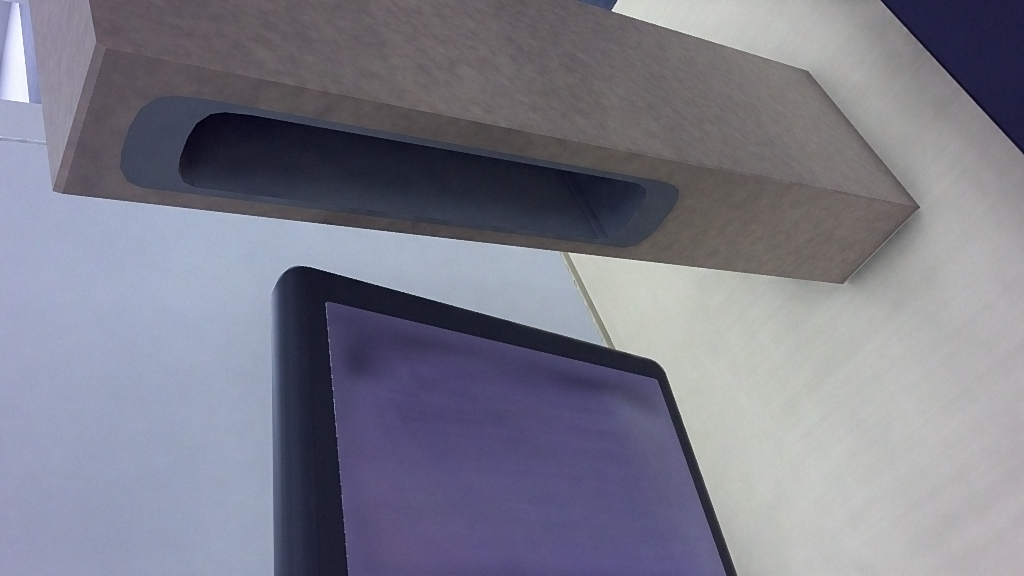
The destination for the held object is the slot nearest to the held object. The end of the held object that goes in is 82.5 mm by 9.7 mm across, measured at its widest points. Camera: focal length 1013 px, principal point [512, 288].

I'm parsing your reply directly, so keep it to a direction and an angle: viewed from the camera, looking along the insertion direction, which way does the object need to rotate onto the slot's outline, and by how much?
counterclockwise 2.1°

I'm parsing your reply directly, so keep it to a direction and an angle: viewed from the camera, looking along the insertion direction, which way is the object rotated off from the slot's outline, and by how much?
clockwise 2.1°

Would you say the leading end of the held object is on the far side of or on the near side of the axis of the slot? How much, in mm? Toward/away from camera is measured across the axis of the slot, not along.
Far side, 30 mm

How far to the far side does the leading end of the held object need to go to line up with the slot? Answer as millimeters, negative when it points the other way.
-30

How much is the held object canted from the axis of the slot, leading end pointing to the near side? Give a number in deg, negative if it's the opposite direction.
-8.0

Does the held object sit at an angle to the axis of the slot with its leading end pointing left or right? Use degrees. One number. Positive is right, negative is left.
8.5

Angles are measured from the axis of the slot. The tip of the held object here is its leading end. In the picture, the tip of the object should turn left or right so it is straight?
left
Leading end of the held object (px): [483, 324]
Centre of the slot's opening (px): [442, 185]
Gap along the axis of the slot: 10 mm
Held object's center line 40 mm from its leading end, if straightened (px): [562, 509]
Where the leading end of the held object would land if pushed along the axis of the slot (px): [466, 286]
